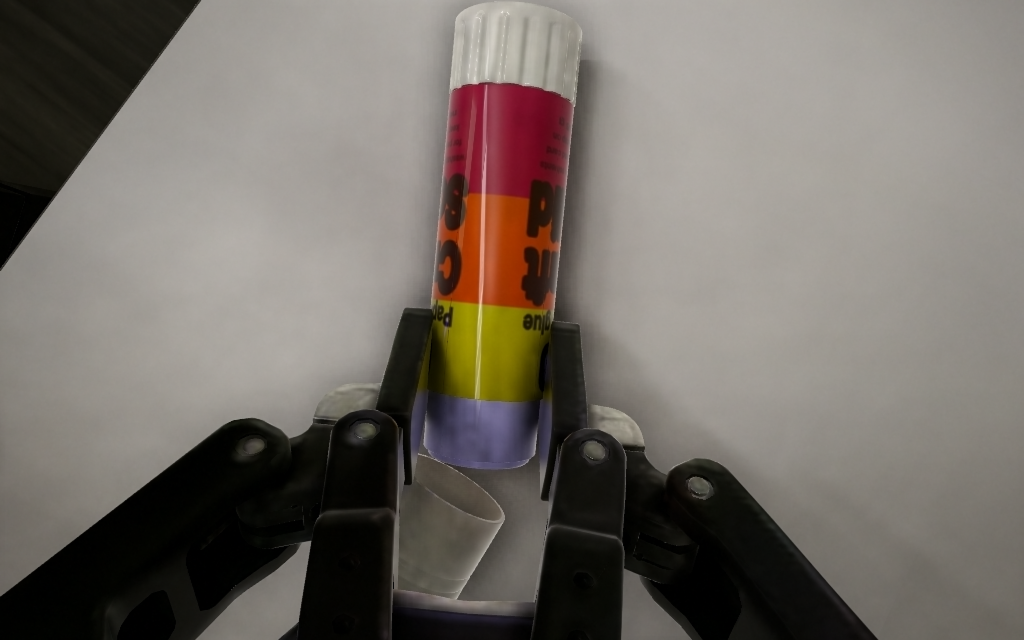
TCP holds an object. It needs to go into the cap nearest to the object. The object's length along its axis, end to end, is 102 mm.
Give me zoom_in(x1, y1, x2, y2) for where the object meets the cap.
zoom_in(380, 0, 1000, 620)
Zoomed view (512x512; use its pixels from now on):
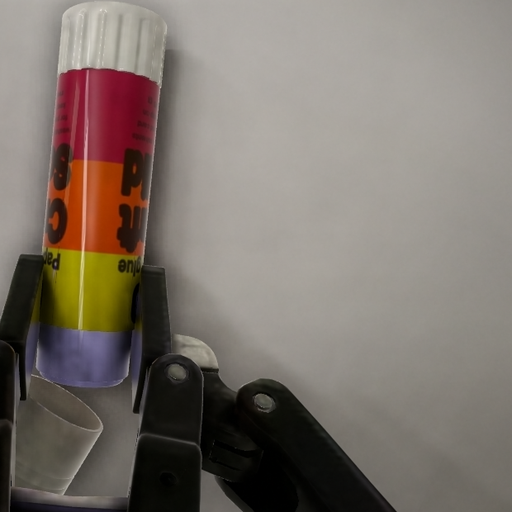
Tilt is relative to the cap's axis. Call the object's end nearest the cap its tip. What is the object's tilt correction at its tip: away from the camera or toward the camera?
The tip needs 3° toward the camera.
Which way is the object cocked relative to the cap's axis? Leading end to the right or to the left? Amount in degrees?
26° right
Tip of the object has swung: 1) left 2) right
2
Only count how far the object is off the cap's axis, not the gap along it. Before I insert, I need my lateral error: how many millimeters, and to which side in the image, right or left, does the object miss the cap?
1.4 mm, right
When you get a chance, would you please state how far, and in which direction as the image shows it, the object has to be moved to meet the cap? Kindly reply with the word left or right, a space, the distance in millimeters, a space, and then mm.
left 1.4 mm
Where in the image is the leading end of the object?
(81, 376)
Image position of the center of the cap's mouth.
(60, 401)
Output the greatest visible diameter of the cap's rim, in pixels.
94
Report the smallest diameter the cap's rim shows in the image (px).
26
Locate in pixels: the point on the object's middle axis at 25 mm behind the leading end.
(89, 291)
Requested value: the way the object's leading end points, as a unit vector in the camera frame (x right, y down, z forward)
[-0.09, 0.99, 0.04]
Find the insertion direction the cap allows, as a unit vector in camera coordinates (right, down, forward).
[-0.52, 0.85, 0.02]
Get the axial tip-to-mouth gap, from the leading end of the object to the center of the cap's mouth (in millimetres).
8.9
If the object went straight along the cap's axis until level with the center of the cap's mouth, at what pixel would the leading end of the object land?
(65, 402)
